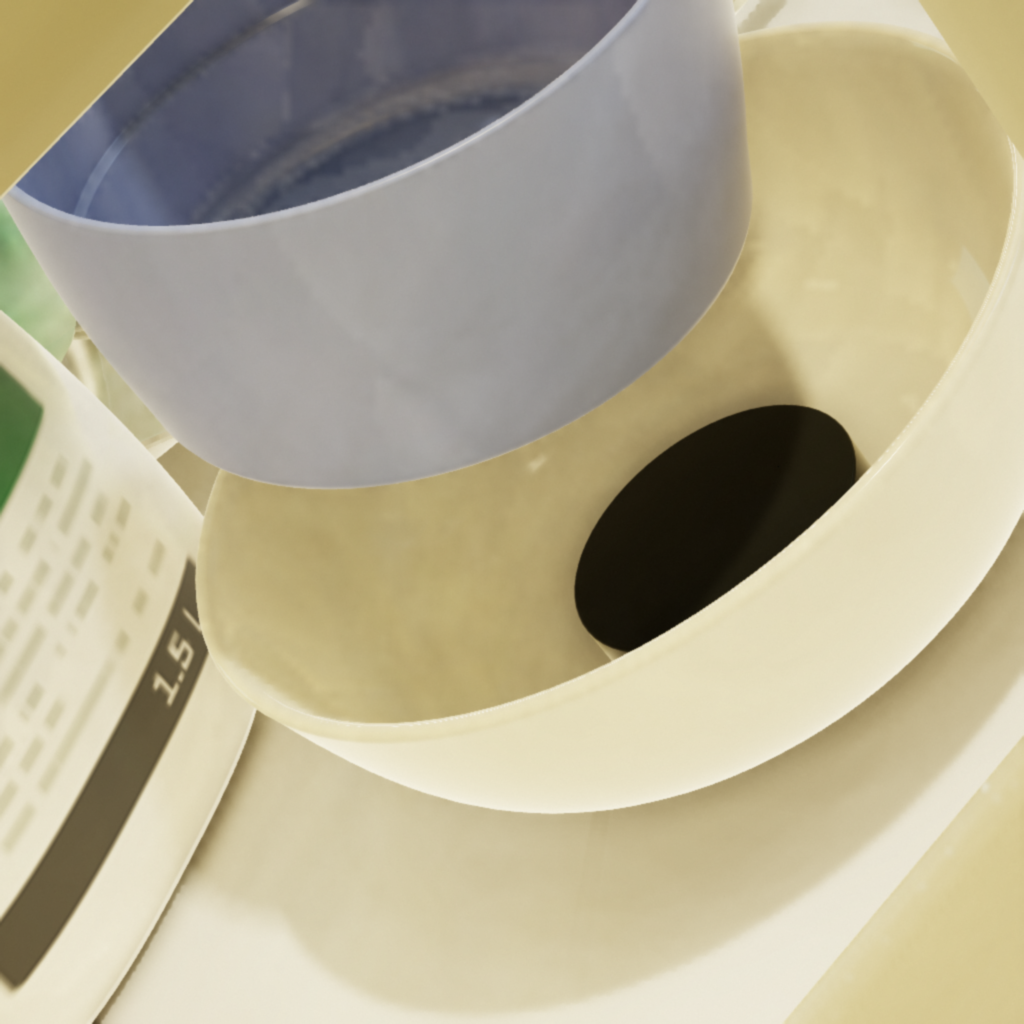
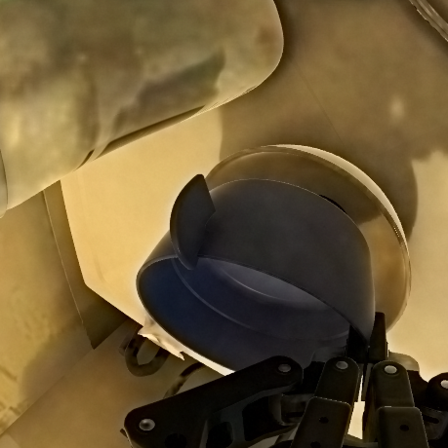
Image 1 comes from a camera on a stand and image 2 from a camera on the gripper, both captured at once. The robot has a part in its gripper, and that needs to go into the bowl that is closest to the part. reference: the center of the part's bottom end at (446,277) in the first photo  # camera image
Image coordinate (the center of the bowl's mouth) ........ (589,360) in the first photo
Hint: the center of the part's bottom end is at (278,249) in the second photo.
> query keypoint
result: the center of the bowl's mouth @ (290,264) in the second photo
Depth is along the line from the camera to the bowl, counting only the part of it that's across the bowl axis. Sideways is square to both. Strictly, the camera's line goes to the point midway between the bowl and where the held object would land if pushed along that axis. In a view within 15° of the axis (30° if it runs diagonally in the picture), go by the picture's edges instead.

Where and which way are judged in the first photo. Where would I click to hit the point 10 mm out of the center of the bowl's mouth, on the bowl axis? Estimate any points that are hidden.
(551,313)
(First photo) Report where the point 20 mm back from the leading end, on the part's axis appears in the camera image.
(403,170)
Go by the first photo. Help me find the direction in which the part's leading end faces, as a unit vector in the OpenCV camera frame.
[0.30, 0.72, 0.62]
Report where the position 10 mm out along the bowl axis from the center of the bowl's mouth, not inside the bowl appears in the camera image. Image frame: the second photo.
(283,274)
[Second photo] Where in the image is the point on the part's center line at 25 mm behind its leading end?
(264,287)
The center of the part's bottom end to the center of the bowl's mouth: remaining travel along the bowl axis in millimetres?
15.0 mm
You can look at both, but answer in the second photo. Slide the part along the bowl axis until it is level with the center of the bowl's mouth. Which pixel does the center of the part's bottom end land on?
(291,234)
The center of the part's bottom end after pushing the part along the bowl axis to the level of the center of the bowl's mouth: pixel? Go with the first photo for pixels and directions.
(502,346)
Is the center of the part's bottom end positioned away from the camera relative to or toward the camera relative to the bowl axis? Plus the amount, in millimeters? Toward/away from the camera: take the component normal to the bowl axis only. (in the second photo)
18.4 mm toward
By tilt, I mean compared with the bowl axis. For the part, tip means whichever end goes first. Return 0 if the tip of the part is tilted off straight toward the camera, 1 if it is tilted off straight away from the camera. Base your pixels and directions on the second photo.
0
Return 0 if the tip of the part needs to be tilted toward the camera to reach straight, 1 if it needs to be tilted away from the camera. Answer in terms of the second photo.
1
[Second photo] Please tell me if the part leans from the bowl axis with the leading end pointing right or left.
left
